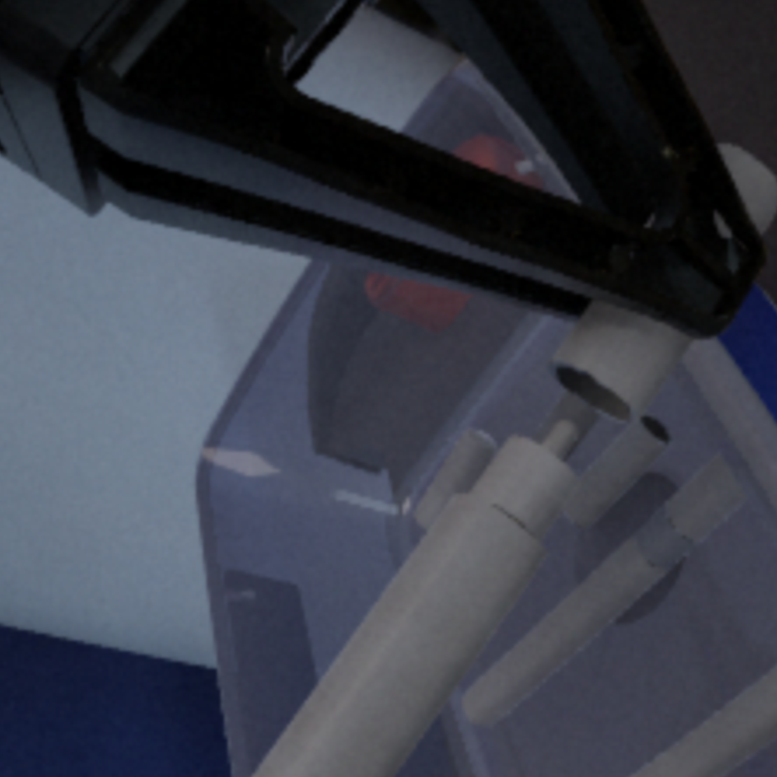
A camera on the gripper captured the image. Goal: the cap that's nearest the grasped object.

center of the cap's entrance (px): (592, 393)
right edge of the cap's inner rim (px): (630, 419)
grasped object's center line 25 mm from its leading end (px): (455, 589)
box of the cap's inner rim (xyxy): [555, 365, 630, 420]
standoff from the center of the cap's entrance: 4.5 mm
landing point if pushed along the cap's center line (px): (592, 393)
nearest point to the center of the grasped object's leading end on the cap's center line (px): (572, 422)

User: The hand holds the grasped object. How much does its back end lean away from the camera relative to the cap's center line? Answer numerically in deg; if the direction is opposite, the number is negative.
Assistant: -6
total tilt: 6°
